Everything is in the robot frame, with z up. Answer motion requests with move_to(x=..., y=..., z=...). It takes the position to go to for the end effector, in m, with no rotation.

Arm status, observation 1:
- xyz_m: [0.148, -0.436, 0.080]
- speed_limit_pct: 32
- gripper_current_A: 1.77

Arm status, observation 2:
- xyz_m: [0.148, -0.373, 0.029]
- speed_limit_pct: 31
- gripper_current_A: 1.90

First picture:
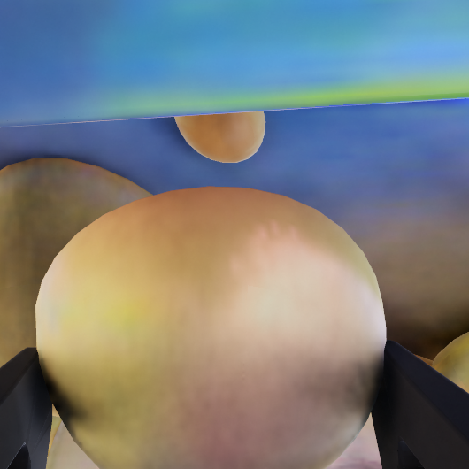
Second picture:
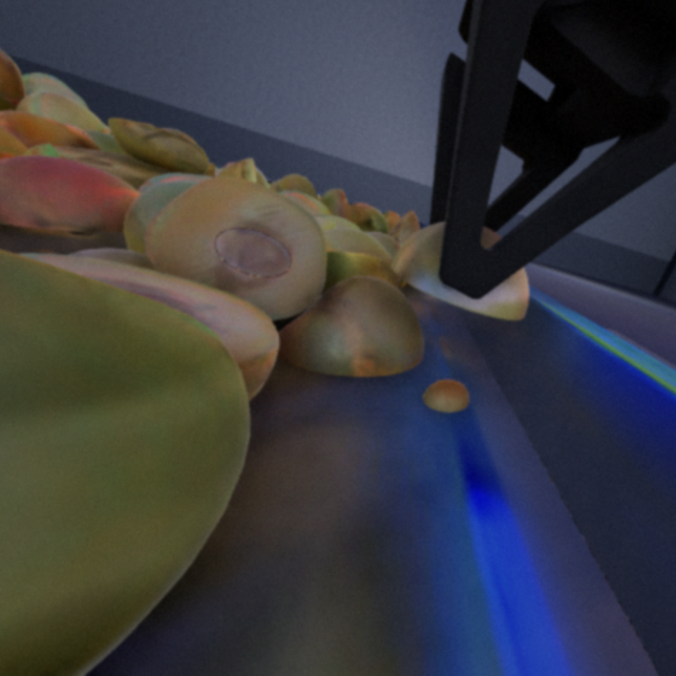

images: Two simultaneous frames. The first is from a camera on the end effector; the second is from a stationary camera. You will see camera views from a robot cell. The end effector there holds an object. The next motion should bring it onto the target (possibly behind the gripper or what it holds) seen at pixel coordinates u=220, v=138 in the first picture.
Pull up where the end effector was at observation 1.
[0.148, -0.436, 0.080]

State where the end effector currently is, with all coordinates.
[0.148, -0.373, 0.029]
